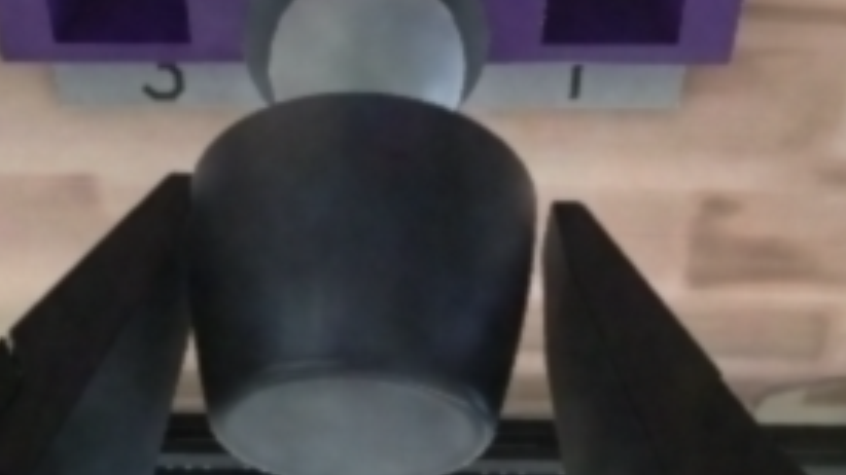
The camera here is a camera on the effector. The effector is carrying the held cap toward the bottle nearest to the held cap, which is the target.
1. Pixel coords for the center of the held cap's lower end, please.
[363, 212]
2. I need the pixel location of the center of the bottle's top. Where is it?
[366, 111]
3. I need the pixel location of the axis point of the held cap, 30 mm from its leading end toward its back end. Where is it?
[350, 427]
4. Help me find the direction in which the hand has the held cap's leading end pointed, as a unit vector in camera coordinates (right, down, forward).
[0.03, -0.76, 0.65]
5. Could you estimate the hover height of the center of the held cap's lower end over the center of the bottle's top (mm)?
29.1 mm
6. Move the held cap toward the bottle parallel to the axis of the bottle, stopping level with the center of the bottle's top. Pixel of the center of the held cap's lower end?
[367, 112]
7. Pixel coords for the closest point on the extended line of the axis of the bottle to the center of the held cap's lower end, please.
[362, 211]
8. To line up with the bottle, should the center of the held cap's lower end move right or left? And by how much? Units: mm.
Left, 0.2 mm
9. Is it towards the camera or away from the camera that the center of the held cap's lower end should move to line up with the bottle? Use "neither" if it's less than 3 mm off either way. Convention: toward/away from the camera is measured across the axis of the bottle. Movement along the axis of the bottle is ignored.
neither
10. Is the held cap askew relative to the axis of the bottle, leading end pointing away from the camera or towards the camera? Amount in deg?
Towards, 19.4°
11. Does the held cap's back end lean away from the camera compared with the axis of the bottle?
Yes
